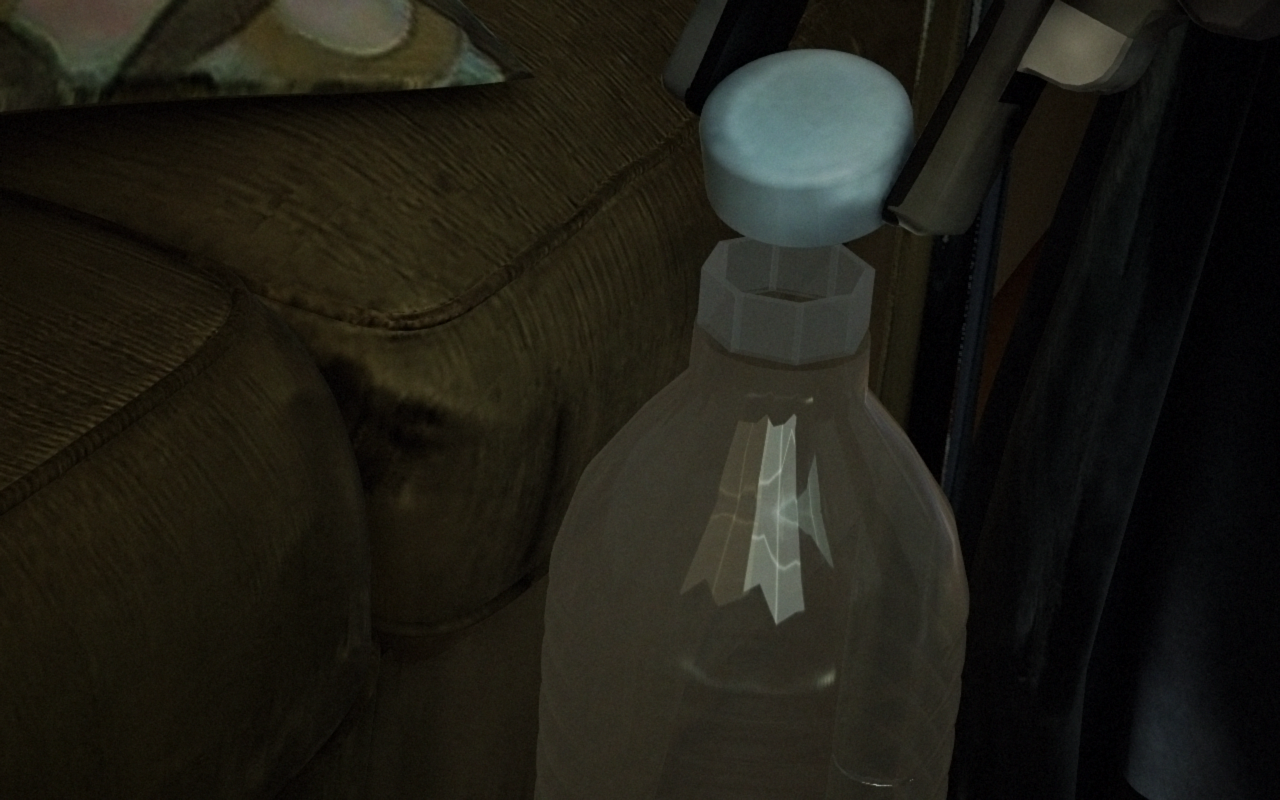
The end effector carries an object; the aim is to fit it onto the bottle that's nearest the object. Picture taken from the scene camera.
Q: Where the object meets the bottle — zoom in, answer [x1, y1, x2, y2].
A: [650, 0, 1050, 400]
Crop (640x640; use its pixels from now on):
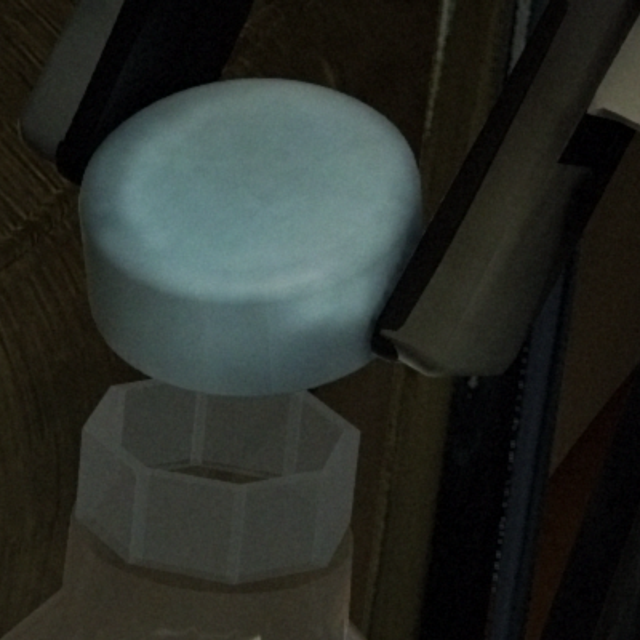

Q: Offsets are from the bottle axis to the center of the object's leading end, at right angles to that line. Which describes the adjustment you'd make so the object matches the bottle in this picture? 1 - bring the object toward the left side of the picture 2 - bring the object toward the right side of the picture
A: 1

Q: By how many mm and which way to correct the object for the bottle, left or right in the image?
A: 1.6 mm left

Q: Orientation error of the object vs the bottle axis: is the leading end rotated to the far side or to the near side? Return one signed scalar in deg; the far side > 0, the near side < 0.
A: +17

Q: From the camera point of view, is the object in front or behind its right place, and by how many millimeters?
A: Behind, 11.7 mm

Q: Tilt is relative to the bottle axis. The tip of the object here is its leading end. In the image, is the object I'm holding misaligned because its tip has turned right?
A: Yes

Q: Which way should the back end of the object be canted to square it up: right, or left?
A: It should be canted right.

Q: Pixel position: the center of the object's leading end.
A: x=256, y=288

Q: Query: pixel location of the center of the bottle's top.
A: x=222, y=428

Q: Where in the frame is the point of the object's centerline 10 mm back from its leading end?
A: x=249, y=201

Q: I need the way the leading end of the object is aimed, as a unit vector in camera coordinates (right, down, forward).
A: [0.11, 0.71, 0.70]

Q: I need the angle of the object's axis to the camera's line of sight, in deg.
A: 50°

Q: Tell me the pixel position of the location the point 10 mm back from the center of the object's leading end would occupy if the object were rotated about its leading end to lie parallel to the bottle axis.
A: x=268, y=184

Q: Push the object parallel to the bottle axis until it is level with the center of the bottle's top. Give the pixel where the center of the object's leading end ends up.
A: x=246, y=375
